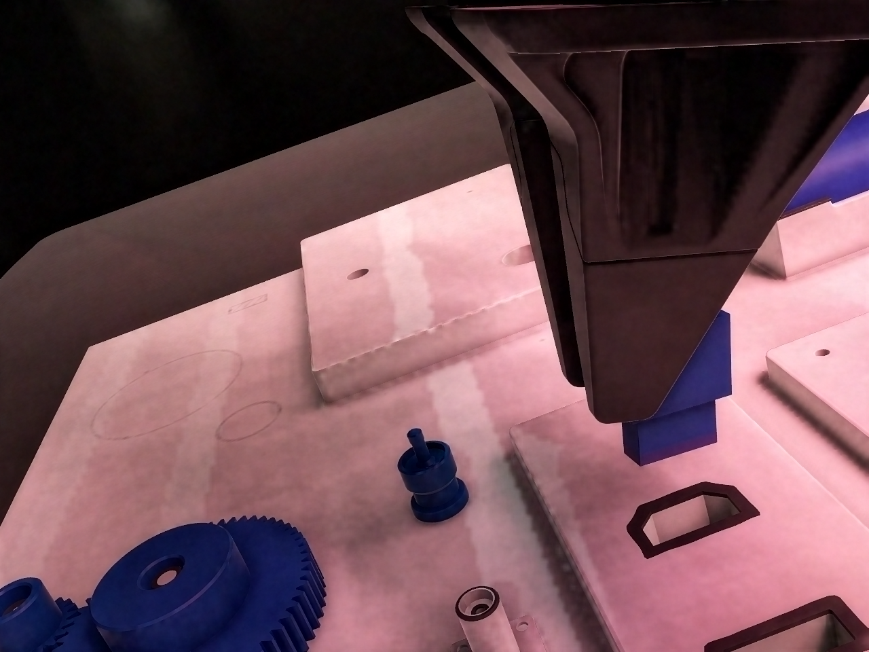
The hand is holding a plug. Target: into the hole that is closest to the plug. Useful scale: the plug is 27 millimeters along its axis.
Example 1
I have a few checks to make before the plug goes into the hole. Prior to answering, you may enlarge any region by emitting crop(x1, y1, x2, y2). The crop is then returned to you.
crop(550, 360, 770, 580)
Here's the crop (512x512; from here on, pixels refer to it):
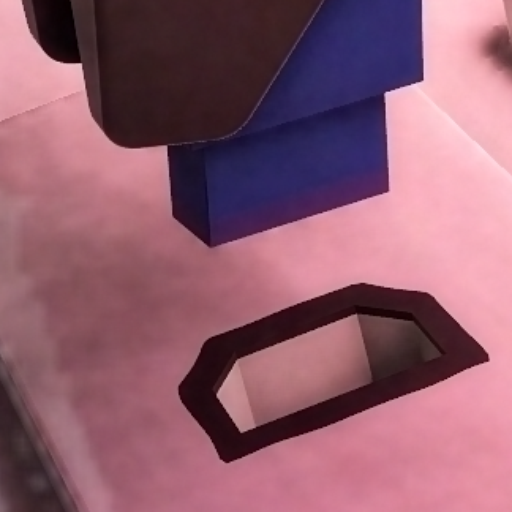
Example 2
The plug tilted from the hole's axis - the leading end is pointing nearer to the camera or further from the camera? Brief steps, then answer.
If it were straight, the plug would be seen about 55° from end-on
It's seen about 60° from end-on
Its tail end leans 60 - 55 = 5° further from the camera, so its leading end points nearer to the camera
Answer: nearer
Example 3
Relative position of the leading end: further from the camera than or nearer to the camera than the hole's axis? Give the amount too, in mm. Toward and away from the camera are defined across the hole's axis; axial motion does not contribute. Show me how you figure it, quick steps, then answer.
Leading end at (274, 199), hole at (318, 359)
Gap along the axis ≈ 16.0 mm
Pushed straight in, it lands at (312, 348)
Its miss has a component of 12.0 px further from the camera
Scale that way ≈ 7.63 px/mm
Offset = 12.0 / 7.63 = 1.6 mm
Answer: further, 1.6 mm
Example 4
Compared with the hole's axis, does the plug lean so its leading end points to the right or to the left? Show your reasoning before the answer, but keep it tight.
Leading end at (274, 199)
10 mm back along its center line: (268, 91)
If it were straight, that would be at (248, 99)
The difference has a component of 21.5 px to the right
At about 12.64 px/mm, that's 21.5 / 12.64 = 1.7 mm
Its tail end leans asin(1.7 / 10) = 10° that way, so its leading end points to the left
Answer: left
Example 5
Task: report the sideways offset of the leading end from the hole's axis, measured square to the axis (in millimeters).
1.6 mm
